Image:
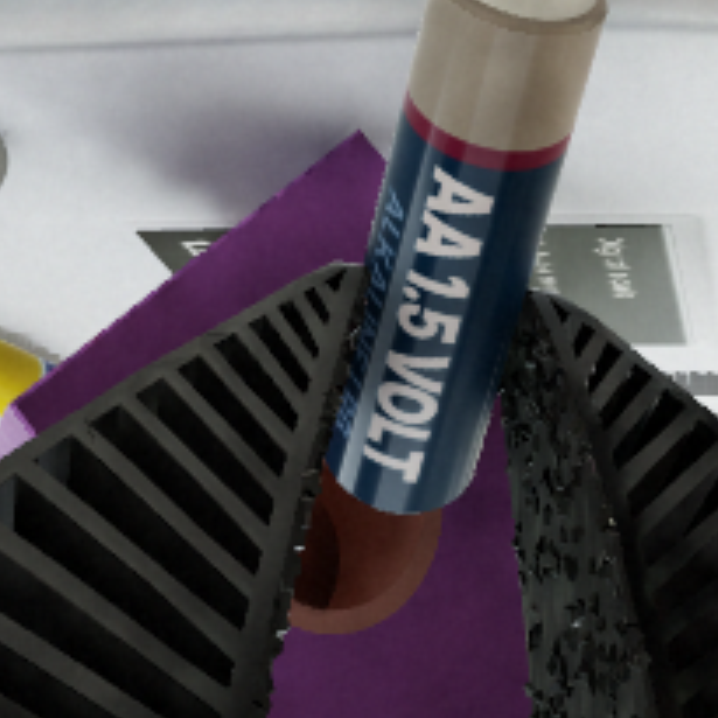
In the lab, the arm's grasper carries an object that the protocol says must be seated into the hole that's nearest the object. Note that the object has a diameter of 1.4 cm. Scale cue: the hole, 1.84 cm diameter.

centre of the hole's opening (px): [336, 503]
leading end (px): [398, 452]
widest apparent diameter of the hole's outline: 206 px
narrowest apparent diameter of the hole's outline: 179 px
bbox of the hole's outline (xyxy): [244, 404, 424, 610]
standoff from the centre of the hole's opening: 20.0 mm
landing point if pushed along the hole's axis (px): [334, 501]
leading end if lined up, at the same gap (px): [400, 455]

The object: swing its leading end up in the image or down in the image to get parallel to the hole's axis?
up

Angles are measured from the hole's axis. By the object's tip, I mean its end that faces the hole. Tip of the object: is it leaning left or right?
Right.

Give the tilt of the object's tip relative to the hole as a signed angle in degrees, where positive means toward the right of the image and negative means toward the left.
+6°
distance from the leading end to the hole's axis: 0.3 mm
